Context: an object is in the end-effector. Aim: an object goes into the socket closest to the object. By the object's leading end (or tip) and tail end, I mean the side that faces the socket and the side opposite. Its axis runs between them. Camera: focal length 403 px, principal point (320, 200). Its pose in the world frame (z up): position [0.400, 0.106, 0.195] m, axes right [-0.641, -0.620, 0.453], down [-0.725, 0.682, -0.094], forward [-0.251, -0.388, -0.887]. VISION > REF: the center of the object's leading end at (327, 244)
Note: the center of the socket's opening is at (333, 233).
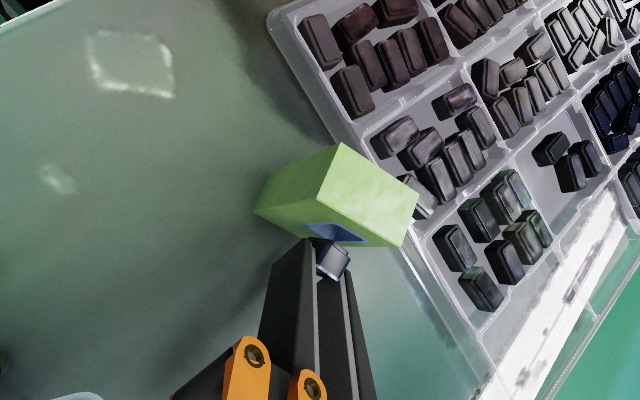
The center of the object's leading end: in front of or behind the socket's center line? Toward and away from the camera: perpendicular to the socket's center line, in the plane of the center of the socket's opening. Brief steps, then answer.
Leading end at (327, 244), socket at (333, 233)
Gap along the axis ≈ 4.1 mm
Pushed straight in, it lands at (331, 235)
Its miss has a component of 3.2 px away from the viewer
Scale that way ≈ 0.51 px/mm
Offset = 3.2 / 0.51 = 6.3 mm
Final answer: Behind
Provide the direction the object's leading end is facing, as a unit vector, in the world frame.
[0.19, -0.98, 0.06]
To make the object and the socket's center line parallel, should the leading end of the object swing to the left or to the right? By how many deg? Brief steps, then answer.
Leading end at (327, 244)
10 mm back along its center line: (316, 263)
If it were straight, that would be at (319, 265)
The difference has a component of 3.4 px to the left
At about 2.29 px/mm, that's 3.4 / 2.29 = 1.5 mm
Its tail end leans asin(1.5 / 10) = 9° that way, so its leading end points to the right
Final answer: 9° left
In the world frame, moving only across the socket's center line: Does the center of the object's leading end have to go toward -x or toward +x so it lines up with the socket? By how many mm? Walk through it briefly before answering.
Move to the right ≈ 0.3 mm, along [-0.85, -0.29, 0.44]
Move away from the viewer ≈ -6.2 mm, along [-0.41, -0.14, -0.90]
x: 0.3 × -0.85 + -6.2 × -0.41 = 2.3 mm
Final answer: 2.3 mm +x
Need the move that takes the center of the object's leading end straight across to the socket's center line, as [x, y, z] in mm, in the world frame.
[2.3, 0.8, 5.7]
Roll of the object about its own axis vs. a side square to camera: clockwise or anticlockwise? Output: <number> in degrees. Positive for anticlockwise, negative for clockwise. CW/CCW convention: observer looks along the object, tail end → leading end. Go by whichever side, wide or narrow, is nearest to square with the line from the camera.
-26
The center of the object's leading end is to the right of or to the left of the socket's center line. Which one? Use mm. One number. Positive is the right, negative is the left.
-0.3
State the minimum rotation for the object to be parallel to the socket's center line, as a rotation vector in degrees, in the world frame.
[3, 1, 8]
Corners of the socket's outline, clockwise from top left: (304, 226), (334, 223), (365, 241), (331, 241)
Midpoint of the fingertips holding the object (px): (311, 274)
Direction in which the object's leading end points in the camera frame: [0.51, -0.81, 0.28]
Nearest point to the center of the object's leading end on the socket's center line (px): (329, 241)
